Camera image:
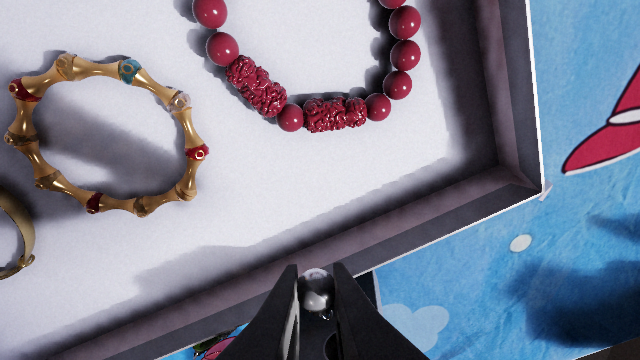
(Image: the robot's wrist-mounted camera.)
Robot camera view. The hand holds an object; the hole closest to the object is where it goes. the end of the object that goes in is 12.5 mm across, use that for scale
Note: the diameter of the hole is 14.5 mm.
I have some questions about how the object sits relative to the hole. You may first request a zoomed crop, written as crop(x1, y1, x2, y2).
crop(280, 210, 430, 360)
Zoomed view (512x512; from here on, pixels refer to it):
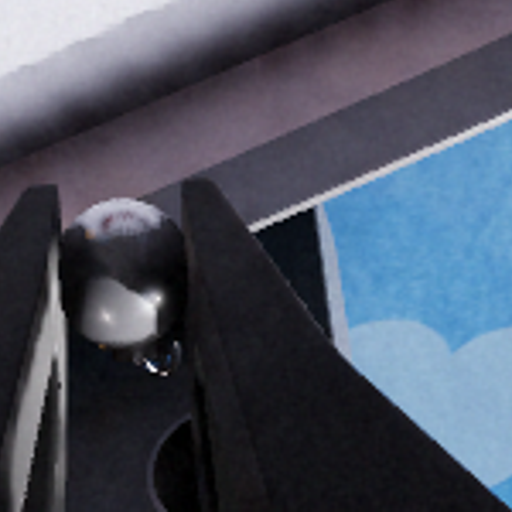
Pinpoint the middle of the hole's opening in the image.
(209, 465)
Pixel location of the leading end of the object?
(165, 373)
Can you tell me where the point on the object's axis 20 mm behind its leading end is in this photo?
(112, 245)
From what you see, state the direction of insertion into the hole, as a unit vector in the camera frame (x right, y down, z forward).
[0.29, 0.84, 0.45]
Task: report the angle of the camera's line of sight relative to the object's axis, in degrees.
37 degrees
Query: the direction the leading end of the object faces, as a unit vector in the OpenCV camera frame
[0.26, 0.82, 0.51]
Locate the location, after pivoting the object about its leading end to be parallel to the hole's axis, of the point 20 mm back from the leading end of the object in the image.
(105, 236)
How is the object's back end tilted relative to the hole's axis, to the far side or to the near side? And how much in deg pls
near side, 4 degrees
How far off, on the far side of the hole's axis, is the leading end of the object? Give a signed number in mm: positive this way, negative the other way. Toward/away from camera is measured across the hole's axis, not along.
-9.7
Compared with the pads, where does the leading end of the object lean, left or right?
right
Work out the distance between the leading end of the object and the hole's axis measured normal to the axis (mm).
9.7 mm
